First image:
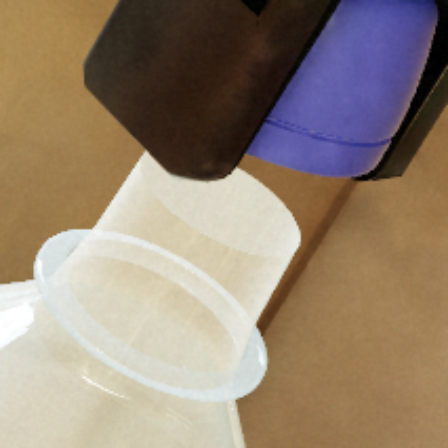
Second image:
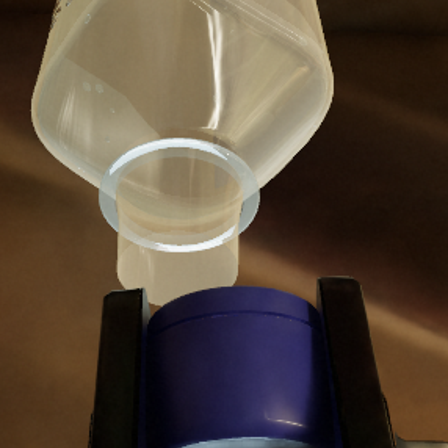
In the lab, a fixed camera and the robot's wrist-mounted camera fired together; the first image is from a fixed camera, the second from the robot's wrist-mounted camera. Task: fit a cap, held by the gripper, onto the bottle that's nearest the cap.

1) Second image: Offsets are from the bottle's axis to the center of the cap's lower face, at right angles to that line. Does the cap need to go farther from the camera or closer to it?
Farther from the camera, by 6.9 mm.
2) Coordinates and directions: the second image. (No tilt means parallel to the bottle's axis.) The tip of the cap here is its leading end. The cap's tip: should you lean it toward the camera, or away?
away
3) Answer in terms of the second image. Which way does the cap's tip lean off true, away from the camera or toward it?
Toward
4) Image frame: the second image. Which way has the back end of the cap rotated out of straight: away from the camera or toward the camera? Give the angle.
Away from the camera, 10°
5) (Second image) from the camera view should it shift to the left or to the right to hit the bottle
to the left
